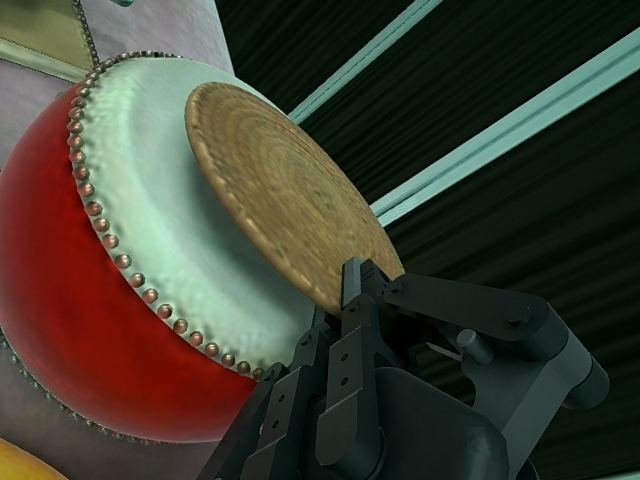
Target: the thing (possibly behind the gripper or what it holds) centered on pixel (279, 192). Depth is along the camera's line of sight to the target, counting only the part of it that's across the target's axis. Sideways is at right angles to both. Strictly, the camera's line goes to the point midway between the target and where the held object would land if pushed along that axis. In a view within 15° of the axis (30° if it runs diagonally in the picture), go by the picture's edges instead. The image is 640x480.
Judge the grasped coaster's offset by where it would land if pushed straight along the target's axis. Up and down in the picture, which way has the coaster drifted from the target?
Down

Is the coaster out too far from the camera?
No

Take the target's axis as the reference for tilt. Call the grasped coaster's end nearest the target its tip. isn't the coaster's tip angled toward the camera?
yes

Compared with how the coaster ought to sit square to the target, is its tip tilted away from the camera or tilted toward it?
Toward it

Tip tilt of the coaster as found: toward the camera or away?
As found, the tip is tilted 7° toward the camera.

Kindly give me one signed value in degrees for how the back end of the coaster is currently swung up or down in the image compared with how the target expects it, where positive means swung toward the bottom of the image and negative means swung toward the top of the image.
-4°

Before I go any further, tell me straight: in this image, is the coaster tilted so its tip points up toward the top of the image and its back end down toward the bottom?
No

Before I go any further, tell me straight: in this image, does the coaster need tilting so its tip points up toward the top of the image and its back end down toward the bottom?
Yes
